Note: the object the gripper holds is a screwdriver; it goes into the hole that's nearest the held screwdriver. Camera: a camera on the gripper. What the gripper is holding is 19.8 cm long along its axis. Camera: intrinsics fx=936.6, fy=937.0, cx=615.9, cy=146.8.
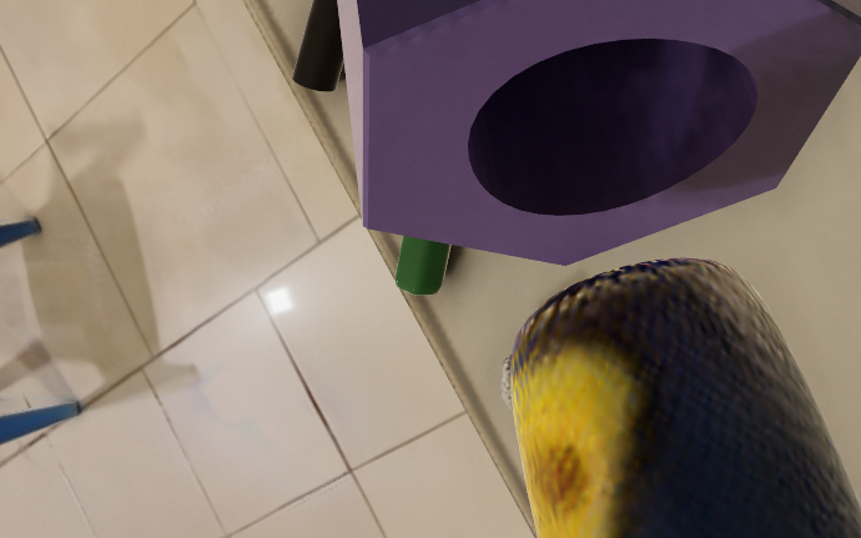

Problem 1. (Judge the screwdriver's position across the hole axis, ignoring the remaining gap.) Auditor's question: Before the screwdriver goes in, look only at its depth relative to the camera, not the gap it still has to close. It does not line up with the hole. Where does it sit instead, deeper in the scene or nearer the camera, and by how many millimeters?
Deeper in the scene, 7 mm

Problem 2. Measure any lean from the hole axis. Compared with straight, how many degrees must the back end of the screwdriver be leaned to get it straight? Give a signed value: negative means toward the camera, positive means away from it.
-6°

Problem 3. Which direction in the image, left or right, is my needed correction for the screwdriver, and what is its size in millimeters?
Right, 4 mm

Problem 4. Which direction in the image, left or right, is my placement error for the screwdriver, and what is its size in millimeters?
Left, 4 mm

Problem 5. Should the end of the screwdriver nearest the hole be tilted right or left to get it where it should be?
right

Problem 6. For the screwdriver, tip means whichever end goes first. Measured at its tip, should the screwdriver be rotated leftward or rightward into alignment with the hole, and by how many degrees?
Rightward, 4°

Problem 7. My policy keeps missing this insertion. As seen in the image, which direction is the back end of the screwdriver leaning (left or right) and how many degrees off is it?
Right, 4 degrees
